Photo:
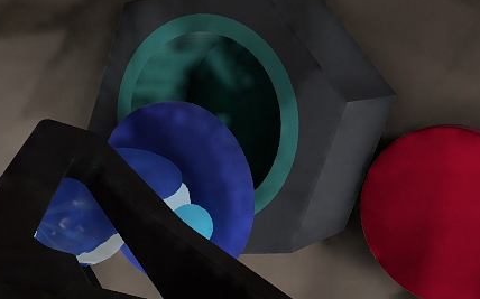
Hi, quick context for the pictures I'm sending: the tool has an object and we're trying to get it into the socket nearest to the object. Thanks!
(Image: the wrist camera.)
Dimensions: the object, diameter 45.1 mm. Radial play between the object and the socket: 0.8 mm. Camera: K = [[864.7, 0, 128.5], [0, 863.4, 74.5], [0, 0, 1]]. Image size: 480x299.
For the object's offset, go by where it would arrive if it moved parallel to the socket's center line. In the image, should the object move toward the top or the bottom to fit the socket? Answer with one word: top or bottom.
top

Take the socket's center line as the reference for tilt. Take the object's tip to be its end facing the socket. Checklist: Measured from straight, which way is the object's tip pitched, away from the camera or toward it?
The tip is pitched 5° toward the camera.

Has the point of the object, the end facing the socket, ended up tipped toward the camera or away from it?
Toward the camera
